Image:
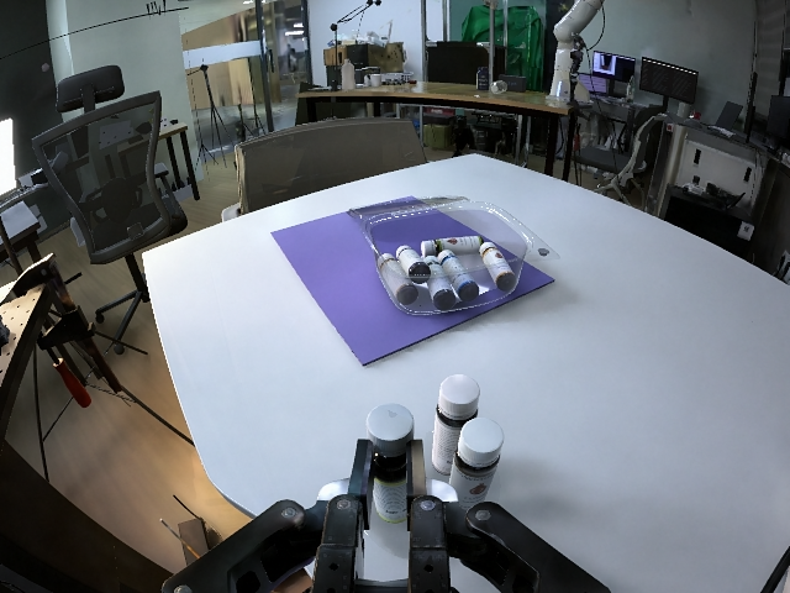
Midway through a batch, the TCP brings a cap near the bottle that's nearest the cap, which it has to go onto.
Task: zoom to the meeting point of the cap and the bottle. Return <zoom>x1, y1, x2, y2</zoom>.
<zoom>320, 390, 450, 520</zoom>
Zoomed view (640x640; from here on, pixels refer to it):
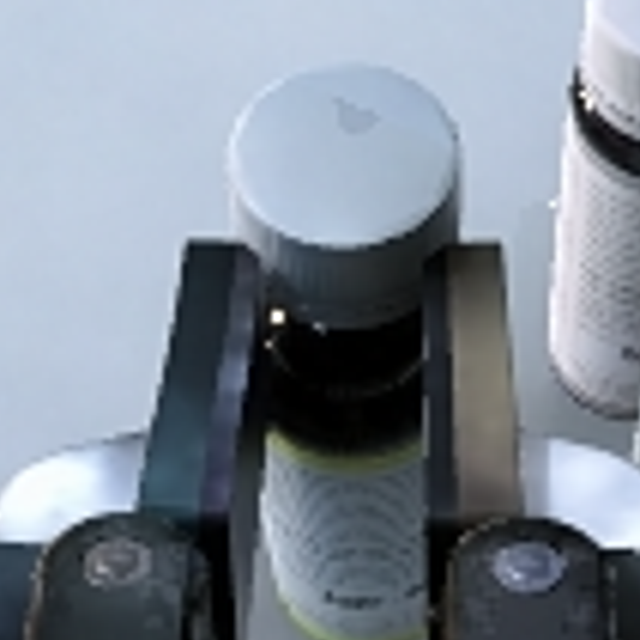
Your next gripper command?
Shift the cap 2.1 mm closer to the camera. Then slide it straight on.
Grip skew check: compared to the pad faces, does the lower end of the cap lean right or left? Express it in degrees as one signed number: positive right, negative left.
-1
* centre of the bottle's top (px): x=350, y=303
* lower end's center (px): x=347, y=234
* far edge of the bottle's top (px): x=345, y=235
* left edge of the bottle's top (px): x=267, y=308
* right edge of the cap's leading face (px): x=460, y=226
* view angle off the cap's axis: 33°
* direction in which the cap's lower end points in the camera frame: [0.01, 0.81, 0.58]
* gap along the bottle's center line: 9.3 mm
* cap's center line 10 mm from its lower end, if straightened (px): x=343, y=174
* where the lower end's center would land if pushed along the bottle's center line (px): x=350, y=285
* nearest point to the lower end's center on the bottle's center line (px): x=346, y=252
